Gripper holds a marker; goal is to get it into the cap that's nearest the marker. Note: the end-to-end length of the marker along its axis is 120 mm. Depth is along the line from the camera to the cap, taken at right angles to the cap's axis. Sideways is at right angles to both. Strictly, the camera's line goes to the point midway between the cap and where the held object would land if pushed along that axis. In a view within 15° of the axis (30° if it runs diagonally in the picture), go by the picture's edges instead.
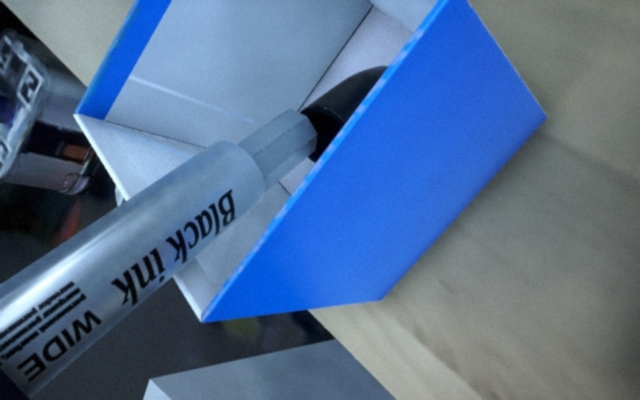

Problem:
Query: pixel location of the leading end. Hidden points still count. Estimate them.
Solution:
[297, 132]
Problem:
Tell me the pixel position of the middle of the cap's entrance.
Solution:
[322, 138]
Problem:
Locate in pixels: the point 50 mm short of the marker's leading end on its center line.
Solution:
[184, 218]
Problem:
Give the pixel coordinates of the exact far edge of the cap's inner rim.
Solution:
[306, 150]
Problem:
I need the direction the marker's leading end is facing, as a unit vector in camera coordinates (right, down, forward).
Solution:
[0.54, -0.53, 0.65]
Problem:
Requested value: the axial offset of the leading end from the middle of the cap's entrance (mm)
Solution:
3 mm
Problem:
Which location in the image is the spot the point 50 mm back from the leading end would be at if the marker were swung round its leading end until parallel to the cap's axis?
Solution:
[189, 217]
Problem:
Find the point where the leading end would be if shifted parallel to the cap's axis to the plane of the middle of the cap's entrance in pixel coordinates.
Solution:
[301, 129]
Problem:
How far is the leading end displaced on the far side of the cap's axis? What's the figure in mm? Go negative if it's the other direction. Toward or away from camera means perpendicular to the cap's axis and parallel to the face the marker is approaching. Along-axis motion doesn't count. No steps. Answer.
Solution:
5
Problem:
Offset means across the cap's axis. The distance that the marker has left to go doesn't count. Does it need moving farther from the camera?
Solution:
No.
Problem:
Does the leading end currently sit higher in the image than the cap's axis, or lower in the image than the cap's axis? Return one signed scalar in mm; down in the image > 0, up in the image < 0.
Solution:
-7
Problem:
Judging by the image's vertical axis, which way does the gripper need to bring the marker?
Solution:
Down
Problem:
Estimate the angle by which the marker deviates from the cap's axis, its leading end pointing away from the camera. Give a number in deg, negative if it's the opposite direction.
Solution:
-2.8
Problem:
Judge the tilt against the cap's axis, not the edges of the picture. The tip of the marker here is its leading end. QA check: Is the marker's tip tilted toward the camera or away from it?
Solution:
The tip is tilted 2.8° toward the camera.
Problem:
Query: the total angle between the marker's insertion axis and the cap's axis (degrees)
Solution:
2.9°
